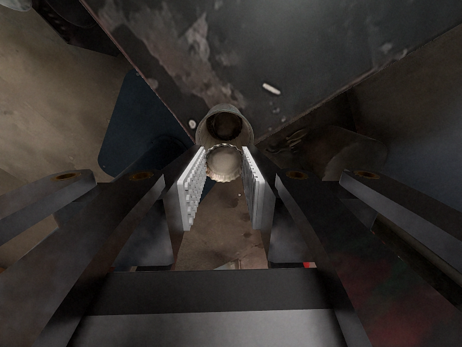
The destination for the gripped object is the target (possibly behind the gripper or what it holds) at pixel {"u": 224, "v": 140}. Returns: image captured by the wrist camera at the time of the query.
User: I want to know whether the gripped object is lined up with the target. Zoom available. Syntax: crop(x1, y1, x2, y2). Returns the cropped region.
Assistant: crop(160, 90, 300, 230)
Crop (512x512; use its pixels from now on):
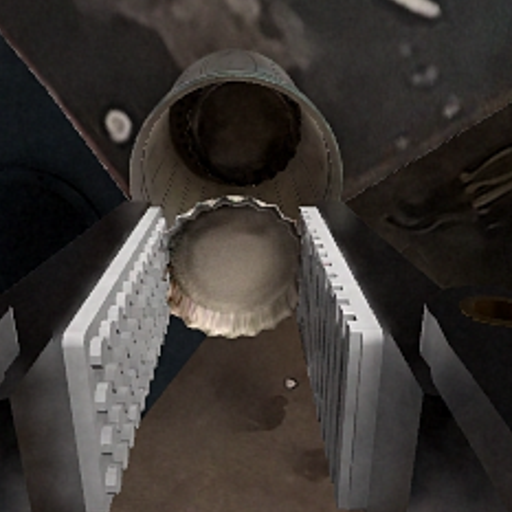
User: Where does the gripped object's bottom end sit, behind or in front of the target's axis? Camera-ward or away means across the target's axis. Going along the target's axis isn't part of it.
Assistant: Behind
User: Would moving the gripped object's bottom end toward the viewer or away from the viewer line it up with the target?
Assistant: Toward
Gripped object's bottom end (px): [233, 257]
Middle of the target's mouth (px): [237, 186]
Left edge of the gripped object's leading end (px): [165, 257]
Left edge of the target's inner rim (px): [132, 187]
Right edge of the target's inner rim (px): [340, 186]
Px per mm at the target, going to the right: 5.6
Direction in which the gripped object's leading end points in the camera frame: [-0.03, -0.57, 0.82]
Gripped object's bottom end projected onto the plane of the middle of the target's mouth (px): [233, 254]
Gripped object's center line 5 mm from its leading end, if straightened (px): [233, 268]
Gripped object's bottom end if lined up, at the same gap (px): [237, 189]
